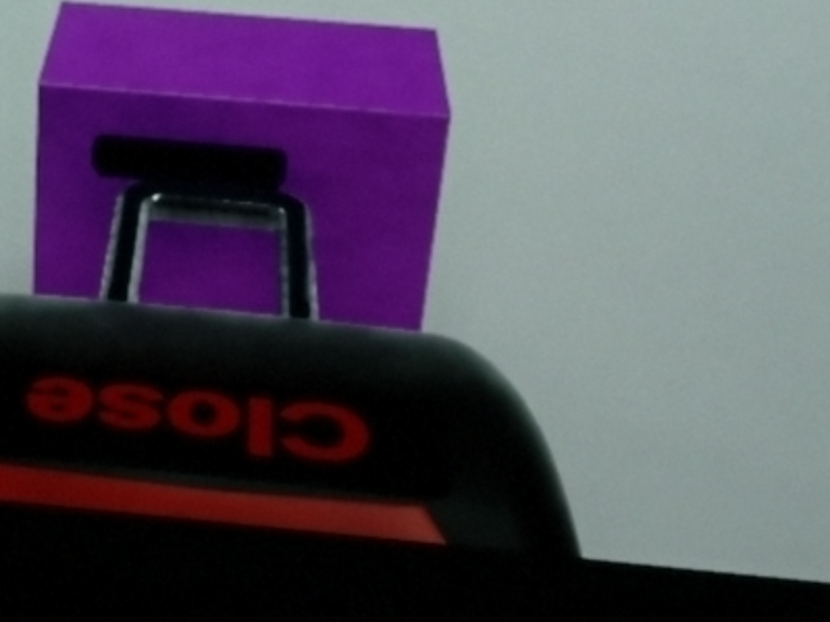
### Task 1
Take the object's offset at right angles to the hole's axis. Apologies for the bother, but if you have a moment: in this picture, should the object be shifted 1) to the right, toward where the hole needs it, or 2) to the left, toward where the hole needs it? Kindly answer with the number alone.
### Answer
2
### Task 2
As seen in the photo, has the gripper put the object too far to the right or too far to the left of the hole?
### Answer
It has put it too far to the right.
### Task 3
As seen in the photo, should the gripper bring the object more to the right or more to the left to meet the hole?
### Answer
It should bring it more to the left.
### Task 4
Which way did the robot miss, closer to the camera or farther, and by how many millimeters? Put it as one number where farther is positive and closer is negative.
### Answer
-7 mm
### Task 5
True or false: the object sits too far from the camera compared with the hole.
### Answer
False
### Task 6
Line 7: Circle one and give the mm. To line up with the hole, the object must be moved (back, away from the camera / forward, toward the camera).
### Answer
Back, away from the camera, 7 mm
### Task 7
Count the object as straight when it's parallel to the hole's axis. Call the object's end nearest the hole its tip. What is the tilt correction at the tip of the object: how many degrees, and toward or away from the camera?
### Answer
4° toward the camera
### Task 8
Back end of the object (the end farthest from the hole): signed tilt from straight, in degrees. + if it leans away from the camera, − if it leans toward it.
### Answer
-4°
